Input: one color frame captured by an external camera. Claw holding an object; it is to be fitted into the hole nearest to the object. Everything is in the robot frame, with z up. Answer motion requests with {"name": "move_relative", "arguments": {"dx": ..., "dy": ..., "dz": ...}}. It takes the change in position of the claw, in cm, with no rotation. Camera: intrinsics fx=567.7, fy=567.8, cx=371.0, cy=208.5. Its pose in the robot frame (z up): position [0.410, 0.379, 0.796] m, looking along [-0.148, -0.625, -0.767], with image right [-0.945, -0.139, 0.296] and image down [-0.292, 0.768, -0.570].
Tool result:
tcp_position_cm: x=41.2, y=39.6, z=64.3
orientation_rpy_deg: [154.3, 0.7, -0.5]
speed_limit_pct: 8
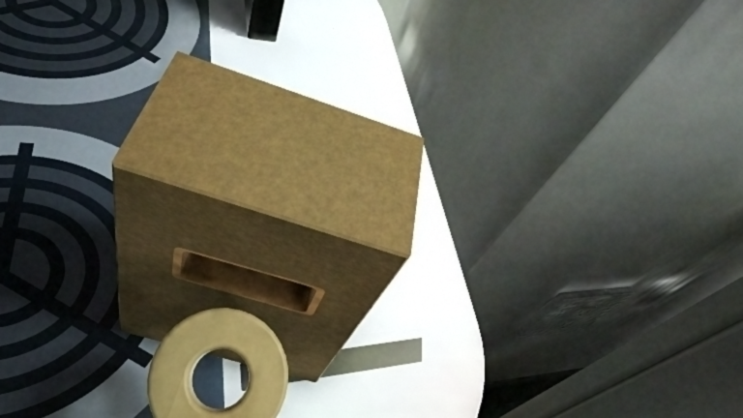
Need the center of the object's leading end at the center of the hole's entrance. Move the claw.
{"name": "move_relative", "arguments": {"dx": 0.0, "dy": -0.8, "dz": -0.1}}
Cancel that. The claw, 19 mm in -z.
{"name": "move_relative", "arguments": {"dx": 0.0, "dy": 0.0, "dz": -1.9}}
